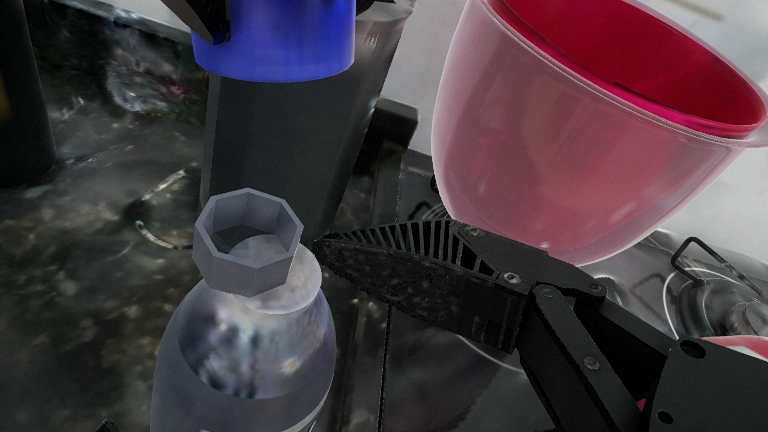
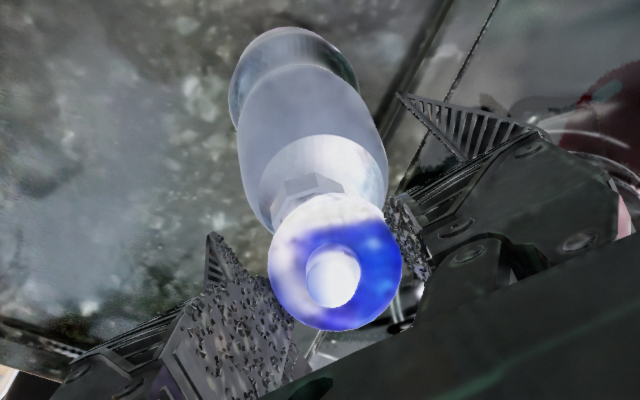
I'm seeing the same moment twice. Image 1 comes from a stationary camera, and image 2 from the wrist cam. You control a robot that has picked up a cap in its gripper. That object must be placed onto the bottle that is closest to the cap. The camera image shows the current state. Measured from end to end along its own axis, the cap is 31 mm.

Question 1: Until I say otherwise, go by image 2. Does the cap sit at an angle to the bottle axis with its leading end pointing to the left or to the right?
right

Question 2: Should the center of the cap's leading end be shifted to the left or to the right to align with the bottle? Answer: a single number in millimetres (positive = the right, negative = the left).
-3.8

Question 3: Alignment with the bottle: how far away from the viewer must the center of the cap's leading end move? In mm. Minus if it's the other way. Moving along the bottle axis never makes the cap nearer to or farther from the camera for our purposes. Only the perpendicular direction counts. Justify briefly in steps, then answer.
Image 2: leading end at (336, 254), bottle at (314, 226)
Image 1: leading end at (276, 58), bottle at (251, 225)
Let g be the gap along the axis, d the offset away from image 2's camera, and s the offset to the right in image 2
s ≈ 3.8 mm
In image 2 it looks 7.8 mm out along the axis: 0.43 g + 0.9 d - 0.02 s = 7.8
In image 1 it looks 32.6 mm out along the axis: 0.66 g - 0.64 d + 0.39 s = 32.6
Solving: g = 38.0 mm, d = -9.4 mm
Answer: +9.4

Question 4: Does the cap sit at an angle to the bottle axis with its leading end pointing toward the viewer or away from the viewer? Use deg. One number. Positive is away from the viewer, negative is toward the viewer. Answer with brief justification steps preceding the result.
If it were straight, the cap would be seen about 28° from end-on
It's seen about 11° from end-on
Its rear end leans 28 - 11 = 17° toward the viewer, so its leading end points away from the viewer
Answer: +17
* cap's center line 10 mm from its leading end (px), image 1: (273, 2)
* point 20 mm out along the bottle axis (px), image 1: (264, 162)
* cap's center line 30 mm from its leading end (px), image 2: (331, 282)
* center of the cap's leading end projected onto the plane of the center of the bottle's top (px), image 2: (320, 194)
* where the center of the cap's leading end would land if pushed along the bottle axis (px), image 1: (251, 194)
